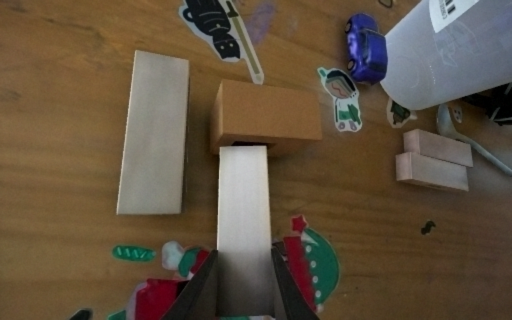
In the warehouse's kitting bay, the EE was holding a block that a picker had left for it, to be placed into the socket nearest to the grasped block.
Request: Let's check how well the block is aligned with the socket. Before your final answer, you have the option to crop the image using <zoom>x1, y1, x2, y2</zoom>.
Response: <zoom>120, 10, 390, 280</zoom>
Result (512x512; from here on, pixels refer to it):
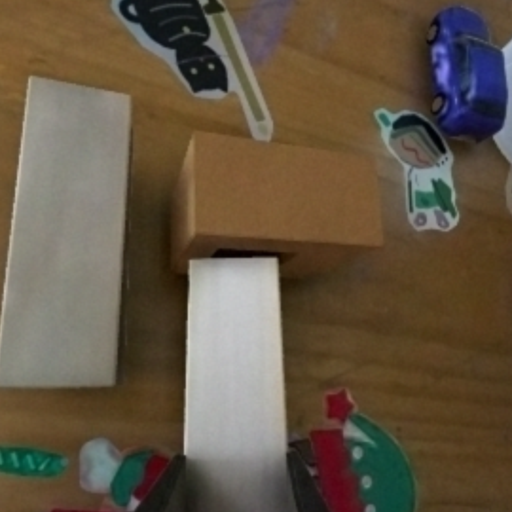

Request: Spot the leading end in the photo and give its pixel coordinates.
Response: (234, 266)

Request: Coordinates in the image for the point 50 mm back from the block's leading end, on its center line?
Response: (236, 452)

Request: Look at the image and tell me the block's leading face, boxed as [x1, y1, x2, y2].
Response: [188, 256, 278, 276]

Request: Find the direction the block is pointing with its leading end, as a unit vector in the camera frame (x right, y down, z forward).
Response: [-0.03, -0.94, 0.34]

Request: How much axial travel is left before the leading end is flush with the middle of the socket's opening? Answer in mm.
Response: 5 mm

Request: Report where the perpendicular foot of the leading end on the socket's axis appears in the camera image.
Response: (253, 272)

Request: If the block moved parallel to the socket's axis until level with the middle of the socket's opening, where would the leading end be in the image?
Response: (234, 250)

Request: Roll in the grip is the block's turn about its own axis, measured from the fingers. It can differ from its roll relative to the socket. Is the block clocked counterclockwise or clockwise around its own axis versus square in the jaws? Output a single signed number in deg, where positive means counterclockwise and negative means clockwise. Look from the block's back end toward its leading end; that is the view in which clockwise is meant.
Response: -1

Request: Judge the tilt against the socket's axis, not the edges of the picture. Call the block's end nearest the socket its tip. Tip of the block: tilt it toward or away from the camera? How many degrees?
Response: Toward, 9°

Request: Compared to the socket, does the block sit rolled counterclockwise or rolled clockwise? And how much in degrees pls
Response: Counterclockwise, 17°

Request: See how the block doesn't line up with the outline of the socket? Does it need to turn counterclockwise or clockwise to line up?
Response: clockwise

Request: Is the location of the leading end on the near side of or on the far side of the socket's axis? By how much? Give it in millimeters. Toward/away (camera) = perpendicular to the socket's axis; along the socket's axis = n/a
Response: Unclear from this view: probably between 16 mm to the near side and 6 mm to the near side. A closer look or another angle would help.
